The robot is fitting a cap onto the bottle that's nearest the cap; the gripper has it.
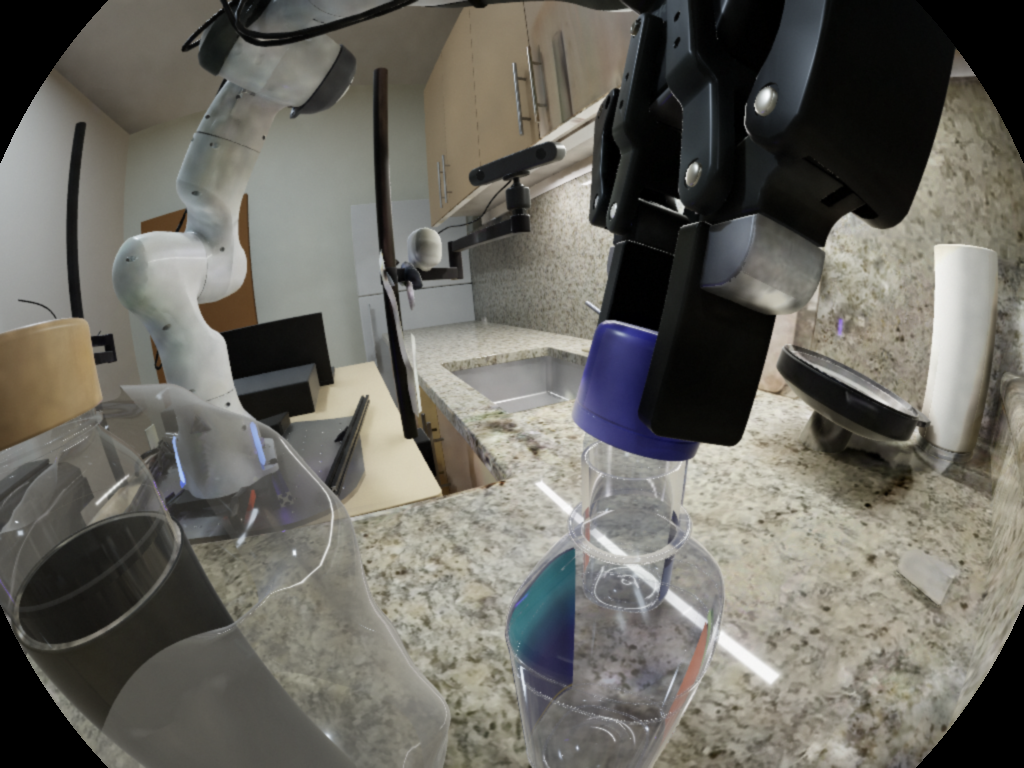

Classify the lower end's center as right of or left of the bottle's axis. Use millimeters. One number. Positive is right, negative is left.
-0.1
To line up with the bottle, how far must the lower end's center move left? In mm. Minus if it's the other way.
-0.1
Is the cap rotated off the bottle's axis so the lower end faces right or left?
Left
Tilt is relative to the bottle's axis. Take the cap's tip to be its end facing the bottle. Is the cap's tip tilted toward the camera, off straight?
Yes.
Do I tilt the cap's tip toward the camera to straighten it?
No.
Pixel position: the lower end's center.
(634, 432)
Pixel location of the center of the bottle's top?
(633, 455)
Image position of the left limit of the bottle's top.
(581, 454)
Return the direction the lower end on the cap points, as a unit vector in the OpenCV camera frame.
[-0.22, 0.95, 0.24]
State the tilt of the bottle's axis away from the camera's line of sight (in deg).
64
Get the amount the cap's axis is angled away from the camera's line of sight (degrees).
74
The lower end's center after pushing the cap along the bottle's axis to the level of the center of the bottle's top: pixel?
(633, 455)
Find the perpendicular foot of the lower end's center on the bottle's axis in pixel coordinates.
(634, 432)
